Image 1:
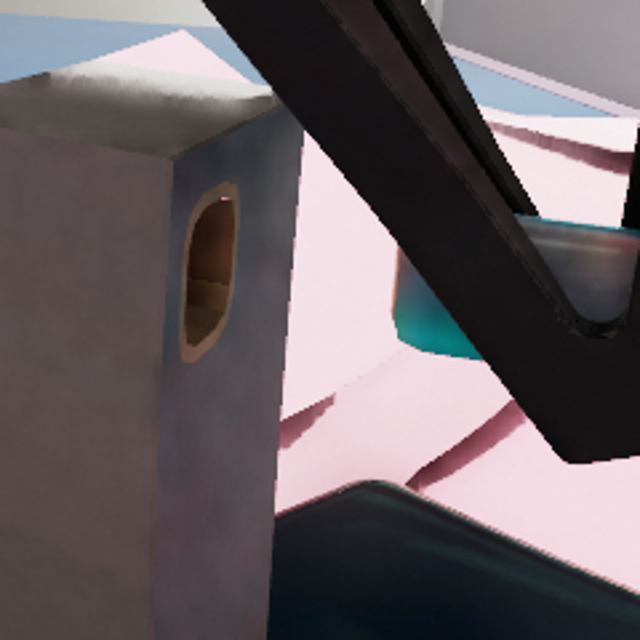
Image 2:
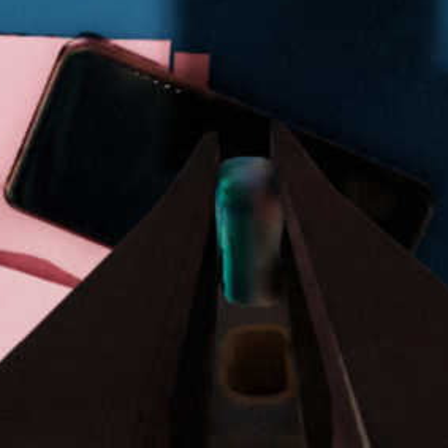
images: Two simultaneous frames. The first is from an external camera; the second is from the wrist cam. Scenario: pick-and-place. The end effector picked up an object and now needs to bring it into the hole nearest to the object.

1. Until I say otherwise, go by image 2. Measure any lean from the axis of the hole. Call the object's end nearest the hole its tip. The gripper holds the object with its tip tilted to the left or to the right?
The tip is tilted to the left.
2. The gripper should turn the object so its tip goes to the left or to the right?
So the tip goes to the right.
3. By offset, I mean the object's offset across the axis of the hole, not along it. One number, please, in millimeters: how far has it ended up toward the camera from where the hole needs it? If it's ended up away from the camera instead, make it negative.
+3.7 mm
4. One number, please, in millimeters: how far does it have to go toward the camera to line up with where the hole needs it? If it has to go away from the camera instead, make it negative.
-3.7 mm
